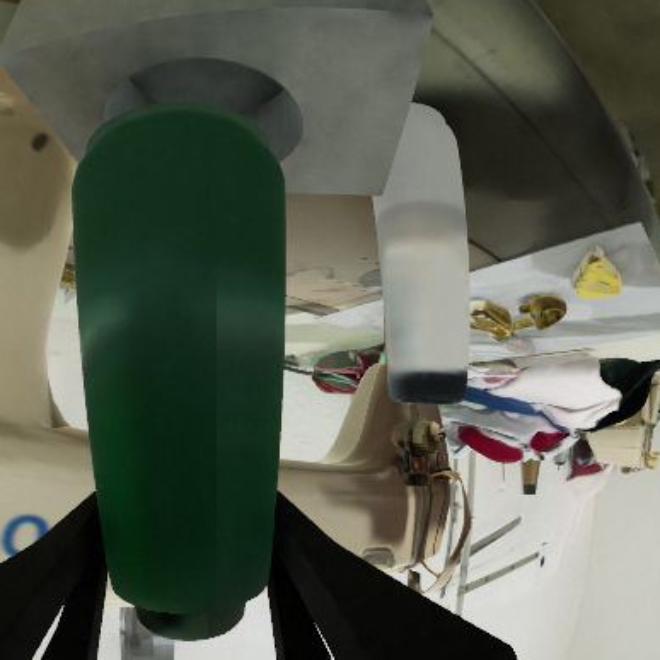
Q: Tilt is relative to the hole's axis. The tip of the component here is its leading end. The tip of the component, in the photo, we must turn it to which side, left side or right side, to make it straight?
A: right
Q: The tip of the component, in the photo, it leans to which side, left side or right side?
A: left
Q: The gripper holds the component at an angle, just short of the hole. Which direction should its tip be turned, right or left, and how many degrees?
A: Right, 6 degrees
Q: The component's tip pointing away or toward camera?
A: toward
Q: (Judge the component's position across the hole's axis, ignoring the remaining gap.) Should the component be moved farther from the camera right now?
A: Yes
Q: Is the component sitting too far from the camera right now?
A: No
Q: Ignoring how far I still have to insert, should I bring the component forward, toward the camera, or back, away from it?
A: I should bring it back.
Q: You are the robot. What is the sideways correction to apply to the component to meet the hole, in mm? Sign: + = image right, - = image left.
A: +6.3 mm
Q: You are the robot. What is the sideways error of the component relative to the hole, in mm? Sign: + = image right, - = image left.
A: -6.3 mm
